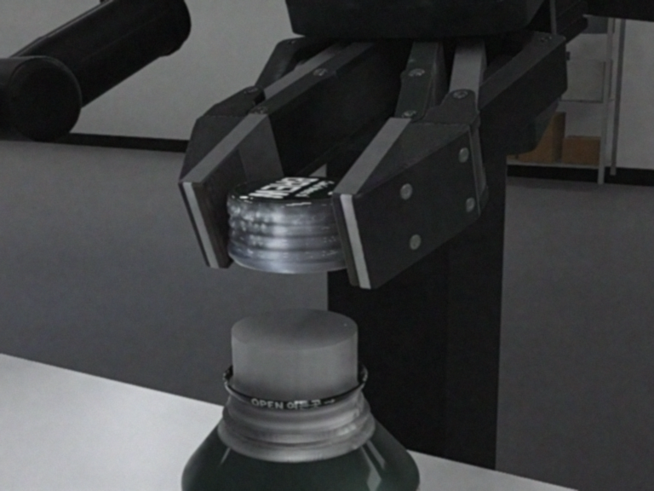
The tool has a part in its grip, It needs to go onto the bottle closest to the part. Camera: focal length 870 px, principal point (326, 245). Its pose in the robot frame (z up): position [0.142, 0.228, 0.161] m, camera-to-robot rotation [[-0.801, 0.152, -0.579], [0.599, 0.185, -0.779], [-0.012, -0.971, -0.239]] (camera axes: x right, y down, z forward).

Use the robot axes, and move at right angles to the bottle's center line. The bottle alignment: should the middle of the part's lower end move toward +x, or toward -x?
+x
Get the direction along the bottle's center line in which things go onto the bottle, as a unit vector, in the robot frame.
[0.00, 0.00, -1.00]
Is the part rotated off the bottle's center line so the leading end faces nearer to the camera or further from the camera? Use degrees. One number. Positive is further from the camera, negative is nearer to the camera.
1
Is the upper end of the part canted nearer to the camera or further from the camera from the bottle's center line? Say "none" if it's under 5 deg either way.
none
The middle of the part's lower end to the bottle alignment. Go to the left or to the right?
left
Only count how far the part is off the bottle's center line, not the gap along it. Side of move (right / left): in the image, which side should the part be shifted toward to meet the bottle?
Left
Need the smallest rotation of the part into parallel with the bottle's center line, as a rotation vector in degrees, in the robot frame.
[0, 0, 0]
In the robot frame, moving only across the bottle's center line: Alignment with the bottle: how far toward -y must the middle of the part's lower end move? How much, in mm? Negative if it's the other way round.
1
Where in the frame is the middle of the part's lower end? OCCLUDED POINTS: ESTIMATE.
(301, 254)
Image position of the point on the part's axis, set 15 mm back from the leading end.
(300, 198)
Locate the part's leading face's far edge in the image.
(300, 237)
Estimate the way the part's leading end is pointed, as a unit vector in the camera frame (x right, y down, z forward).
[0.02, 0.97, 0.25]
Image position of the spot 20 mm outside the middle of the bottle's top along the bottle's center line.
(292, 255)
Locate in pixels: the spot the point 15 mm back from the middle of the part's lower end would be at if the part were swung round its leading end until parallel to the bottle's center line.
(300, 198)
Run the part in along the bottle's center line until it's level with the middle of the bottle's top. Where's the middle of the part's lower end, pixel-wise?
(302, 327)
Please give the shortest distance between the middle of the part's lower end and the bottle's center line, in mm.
2 mm
